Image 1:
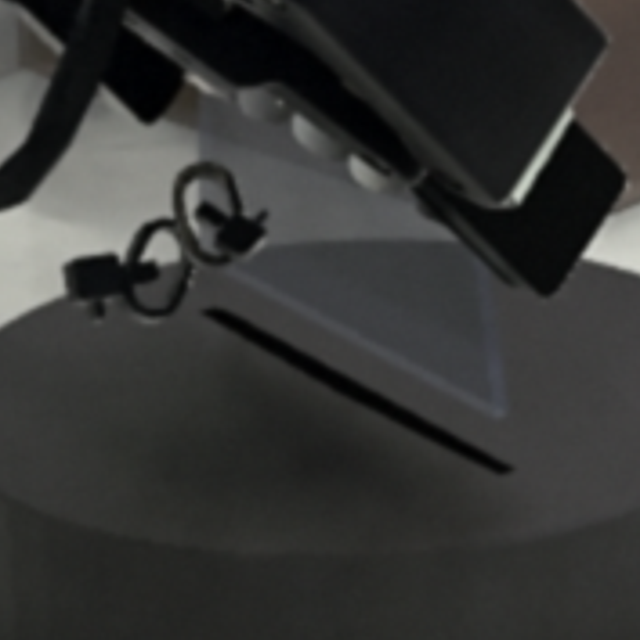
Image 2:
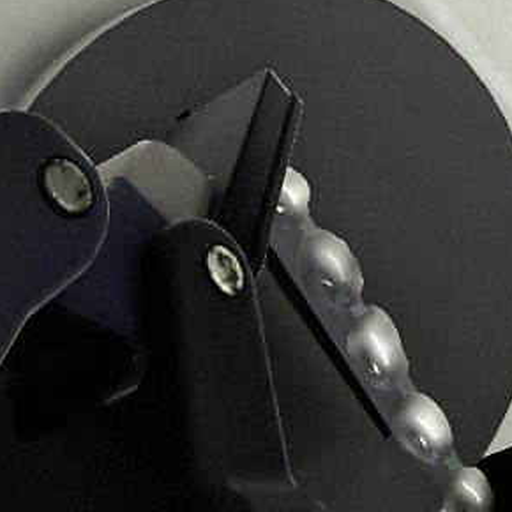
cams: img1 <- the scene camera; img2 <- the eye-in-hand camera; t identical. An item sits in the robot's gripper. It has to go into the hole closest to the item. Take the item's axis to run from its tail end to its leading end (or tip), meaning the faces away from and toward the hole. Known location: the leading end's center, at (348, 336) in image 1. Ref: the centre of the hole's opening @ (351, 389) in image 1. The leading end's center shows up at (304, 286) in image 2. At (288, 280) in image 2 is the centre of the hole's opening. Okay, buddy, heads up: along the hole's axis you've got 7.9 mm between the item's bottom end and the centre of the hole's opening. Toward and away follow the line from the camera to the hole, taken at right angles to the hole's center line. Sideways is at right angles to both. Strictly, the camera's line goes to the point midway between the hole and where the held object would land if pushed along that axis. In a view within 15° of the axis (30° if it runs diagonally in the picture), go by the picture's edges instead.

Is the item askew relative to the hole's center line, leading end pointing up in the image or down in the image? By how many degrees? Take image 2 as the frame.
Up, 4°
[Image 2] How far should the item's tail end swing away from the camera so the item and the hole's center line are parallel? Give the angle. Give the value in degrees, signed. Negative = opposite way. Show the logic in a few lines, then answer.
Leading end at (304, 286)
30 mm back along its center line: (371, 339)
If it were straight, that would be at (380, 328)
The difference has a component of 3.5 px toward the camera
At about 5.81 px/mm, that's 3.5 / 5.81 = 0.6 mm
Its tail end leans asin(0.6 / 30) = 1° that way, so its leading end points away from the camera
Final answer: 1
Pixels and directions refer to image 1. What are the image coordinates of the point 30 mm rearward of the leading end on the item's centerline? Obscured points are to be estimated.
(328, 142)
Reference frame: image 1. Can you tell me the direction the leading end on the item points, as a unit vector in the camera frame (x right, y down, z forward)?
[0.10, 0.92, 0.39]
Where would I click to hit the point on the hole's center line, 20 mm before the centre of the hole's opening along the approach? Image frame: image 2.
(332, 304)
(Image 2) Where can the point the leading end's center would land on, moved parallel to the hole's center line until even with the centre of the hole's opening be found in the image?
(288, 277)
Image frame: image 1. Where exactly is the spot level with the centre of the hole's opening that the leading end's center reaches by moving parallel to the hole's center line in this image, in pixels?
(351, 387)
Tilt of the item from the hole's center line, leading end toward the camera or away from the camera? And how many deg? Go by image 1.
Away, 3°
